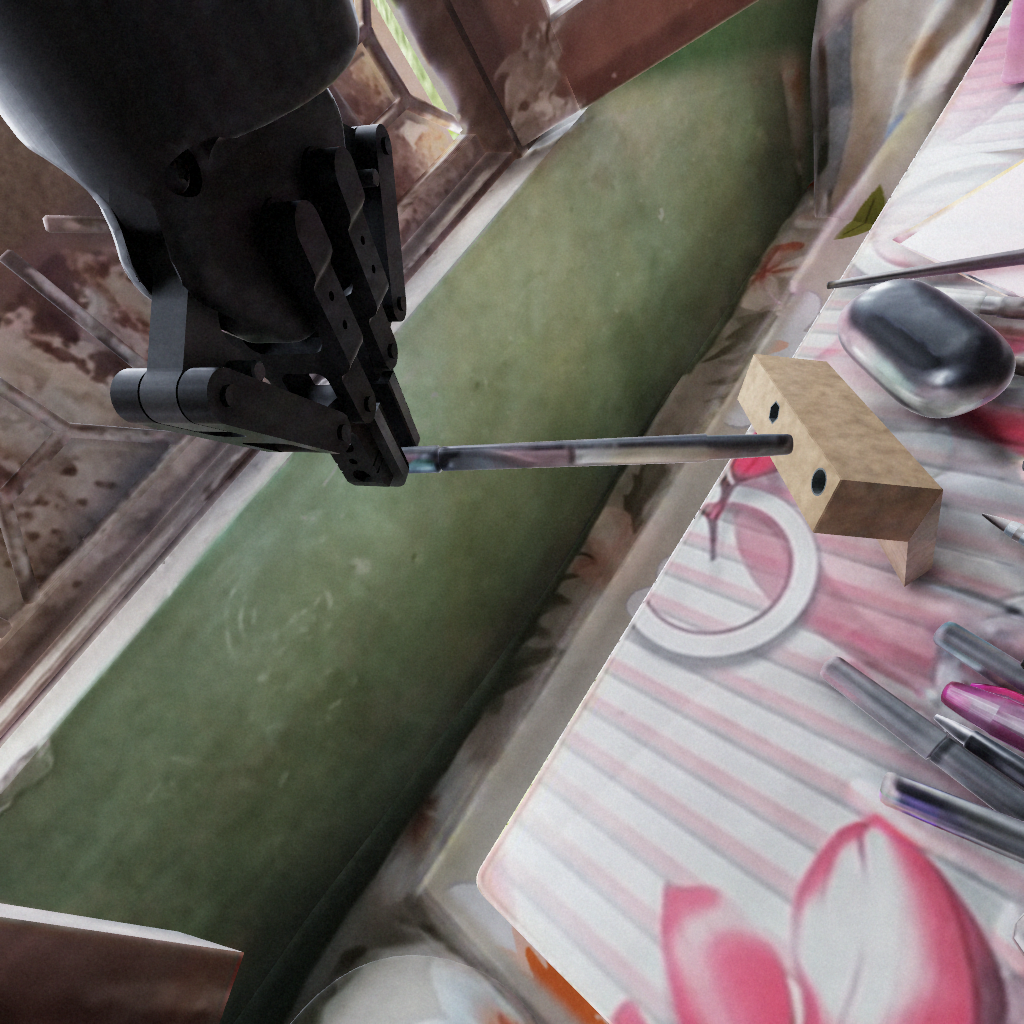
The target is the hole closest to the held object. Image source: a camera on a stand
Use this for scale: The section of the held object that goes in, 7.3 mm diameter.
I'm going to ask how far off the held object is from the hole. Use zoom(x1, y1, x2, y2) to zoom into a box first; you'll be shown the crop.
zoom(690, 370, 860, 540)
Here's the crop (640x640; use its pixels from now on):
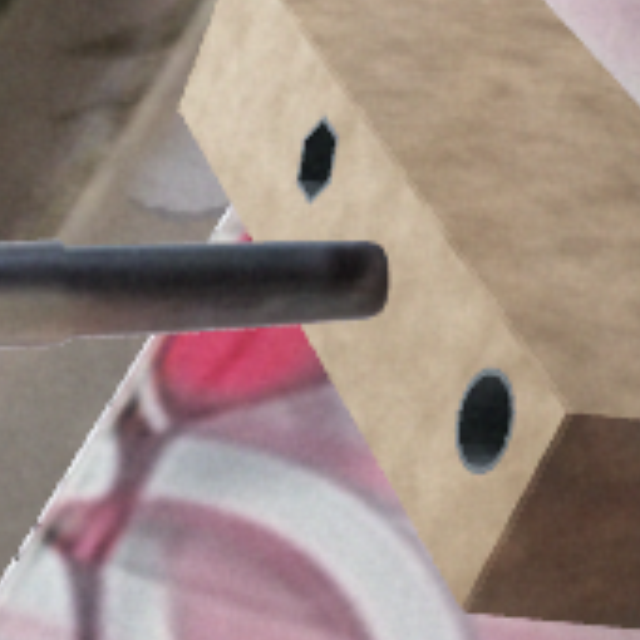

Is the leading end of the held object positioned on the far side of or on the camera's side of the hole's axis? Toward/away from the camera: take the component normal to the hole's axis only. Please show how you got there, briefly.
Leading end at (386, 279), hole at (484, 421)
Gap along the axis ≈ 11.1 mm
Pushed straight in, it lands at (516, 292)
Its miss has a component of 10.4 px towards the camera
Scale that way ≈ 6.41 px/mm
Offset = 10.4 / 6.41 = 1.6 mm
Answer: camera's side

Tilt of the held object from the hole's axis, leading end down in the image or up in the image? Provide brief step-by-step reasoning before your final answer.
Leading end at (386, 279)
20 mm back along its center line: (132, 289)
If it were straight, that would be at (151, 255)
The difference has a component of 34.3 px down in the image
At about 11.94 px/mm, that's 34.3 / 11.94 = 2.9 mm
Its rear end leans asin(2.9 / 20) = 8° that way, so its leading end points up in the image
Answer: up

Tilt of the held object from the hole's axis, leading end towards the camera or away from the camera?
towards
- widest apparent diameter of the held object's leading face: 79 px
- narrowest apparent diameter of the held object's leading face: 11 px
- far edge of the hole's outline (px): (459, 417)
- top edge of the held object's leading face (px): (386, 239)
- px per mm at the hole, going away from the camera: 6.3
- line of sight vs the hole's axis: 61 degrees
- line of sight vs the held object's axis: 83 degrees
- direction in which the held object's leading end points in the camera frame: [0.95, -0.01, -0.30]
